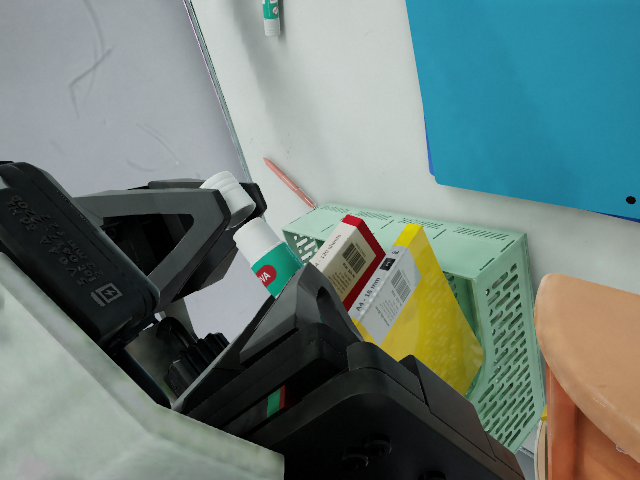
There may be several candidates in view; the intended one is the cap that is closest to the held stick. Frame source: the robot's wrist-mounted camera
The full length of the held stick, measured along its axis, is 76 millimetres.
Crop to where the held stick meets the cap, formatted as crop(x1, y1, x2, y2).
crop(160, 160, 290, 290)
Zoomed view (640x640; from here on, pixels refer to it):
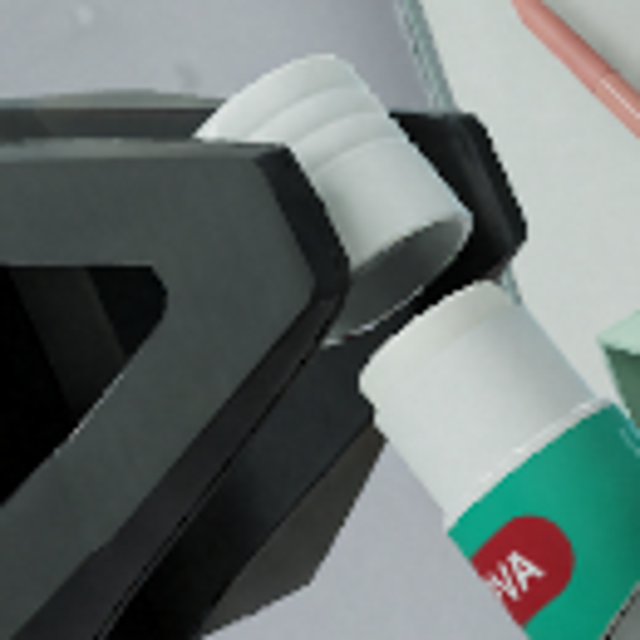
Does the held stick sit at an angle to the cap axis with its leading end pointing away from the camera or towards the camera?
Towards
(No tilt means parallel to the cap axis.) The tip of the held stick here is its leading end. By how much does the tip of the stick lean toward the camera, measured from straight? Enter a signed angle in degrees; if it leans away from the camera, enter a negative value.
4°
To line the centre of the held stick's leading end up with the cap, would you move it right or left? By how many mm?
0 mm
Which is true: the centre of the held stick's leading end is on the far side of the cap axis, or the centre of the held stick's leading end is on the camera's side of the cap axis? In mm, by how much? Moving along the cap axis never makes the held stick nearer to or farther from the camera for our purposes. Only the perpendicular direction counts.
Camera's side, 5 mm
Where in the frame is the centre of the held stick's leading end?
(425, 330)
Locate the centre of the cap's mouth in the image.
(388, 280)
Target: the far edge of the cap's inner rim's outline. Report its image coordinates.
(404, 301)
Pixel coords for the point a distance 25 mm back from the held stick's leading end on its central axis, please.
(592, 545)
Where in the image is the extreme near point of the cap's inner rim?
(370, 258)
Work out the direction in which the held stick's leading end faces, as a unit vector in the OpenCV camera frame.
[-0.62, -0.78, 0.07]
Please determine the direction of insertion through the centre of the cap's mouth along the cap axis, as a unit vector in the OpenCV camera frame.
[-0.63, -0.77, 0.13]
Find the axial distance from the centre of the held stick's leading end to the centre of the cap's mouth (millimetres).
7 mm
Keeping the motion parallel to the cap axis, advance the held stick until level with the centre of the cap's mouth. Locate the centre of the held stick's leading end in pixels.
(377, 270)
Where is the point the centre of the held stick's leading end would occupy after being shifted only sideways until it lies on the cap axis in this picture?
(435, 339)
